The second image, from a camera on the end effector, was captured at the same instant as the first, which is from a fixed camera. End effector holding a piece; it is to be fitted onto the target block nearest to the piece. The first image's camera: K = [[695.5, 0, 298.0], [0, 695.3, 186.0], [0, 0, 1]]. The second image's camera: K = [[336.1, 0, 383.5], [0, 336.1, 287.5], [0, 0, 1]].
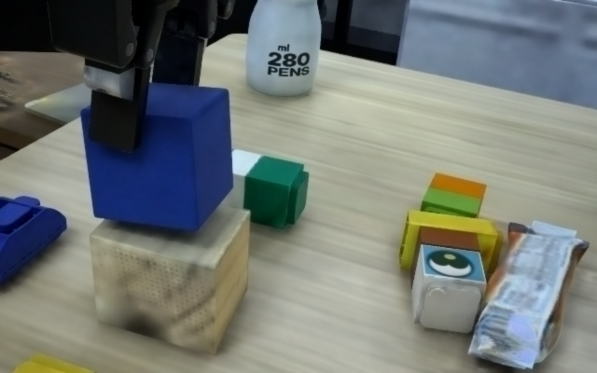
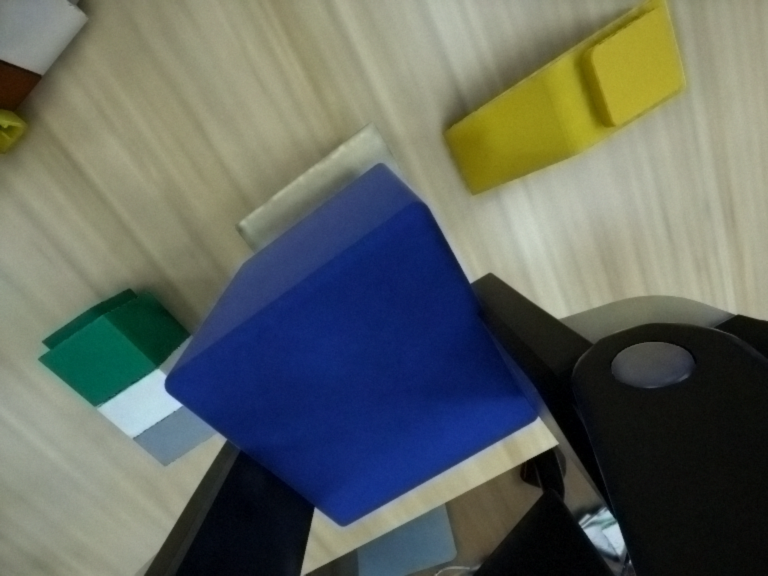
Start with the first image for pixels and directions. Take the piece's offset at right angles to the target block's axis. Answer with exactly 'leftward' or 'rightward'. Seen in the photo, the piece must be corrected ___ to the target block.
rightward

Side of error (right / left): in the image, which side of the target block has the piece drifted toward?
Left

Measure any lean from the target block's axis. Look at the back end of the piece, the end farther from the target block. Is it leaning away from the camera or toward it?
Away

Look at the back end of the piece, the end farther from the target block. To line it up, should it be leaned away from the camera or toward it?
Toward it

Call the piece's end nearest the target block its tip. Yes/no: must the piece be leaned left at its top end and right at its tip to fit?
no

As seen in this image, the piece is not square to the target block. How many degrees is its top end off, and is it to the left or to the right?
4 degrees, to the left

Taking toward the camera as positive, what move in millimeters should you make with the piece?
5.6 mm

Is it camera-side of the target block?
No.

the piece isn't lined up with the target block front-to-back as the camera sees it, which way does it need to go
forward, toward the camera
